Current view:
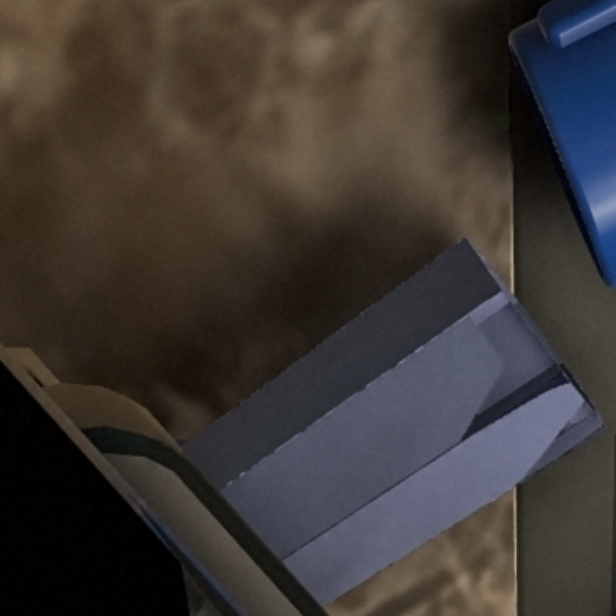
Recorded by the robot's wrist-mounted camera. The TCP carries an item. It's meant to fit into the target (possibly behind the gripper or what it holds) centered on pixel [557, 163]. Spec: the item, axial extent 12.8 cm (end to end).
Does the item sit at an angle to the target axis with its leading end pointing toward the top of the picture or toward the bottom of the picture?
Up
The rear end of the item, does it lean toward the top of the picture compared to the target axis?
No
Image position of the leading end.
(537, 330)
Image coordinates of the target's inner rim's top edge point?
(509, 44)
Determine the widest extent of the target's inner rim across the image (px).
253 px
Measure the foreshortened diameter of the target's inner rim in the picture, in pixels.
10 px
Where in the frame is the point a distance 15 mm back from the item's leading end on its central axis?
(368, 445)
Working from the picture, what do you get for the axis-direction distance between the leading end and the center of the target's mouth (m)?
0.006 m
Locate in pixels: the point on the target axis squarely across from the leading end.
(484, 197)
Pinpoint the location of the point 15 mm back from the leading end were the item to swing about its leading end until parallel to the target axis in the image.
(348, 408)
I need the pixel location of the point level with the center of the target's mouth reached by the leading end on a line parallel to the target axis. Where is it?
(613, 299)
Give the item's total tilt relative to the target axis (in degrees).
13°
